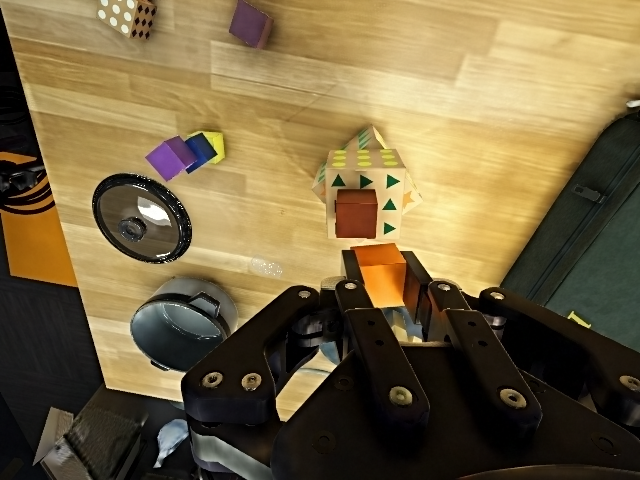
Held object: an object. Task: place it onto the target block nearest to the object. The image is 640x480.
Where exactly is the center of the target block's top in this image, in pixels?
[356, 221]

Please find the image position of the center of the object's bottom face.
[373, 264]

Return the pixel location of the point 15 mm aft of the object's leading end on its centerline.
[377, 276]

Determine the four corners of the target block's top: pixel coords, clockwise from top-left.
[335, 202], [378, 203], [376, 239], [335, 238]

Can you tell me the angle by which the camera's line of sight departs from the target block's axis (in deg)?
26

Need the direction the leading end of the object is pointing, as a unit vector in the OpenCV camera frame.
[-0.01, -0.38, 0.93]

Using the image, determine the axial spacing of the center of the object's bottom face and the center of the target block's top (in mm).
25

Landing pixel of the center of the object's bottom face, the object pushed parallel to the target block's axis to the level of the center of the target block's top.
[370, 243]

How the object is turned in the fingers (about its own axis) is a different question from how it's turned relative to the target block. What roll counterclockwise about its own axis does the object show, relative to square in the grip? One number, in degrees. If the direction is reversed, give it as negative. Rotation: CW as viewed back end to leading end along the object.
+6

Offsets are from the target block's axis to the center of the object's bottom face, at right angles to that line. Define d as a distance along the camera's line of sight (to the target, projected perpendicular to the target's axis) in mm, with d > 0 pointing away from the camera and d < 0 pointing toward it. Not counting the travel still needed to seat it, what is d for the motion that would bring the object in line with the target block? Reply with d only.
-16

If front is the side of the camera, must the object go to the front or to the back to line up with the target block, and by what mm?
To the front, 16 mm.

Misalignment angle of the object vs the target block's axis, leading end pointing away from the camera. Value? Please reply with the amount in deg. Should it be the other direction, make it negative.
+6

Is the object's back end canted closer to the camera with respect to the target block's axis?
Yes

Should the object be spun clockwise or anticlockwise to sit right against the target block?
clockwise

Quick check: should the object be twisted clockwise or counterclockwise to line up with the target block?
clockwise

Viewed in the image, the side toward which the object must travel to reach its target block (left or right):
Left

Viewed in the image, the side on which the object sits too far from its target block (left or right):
Right

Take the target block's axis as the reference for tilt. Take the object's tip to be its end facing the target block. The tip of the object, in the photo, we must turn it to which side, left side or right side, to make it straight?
right
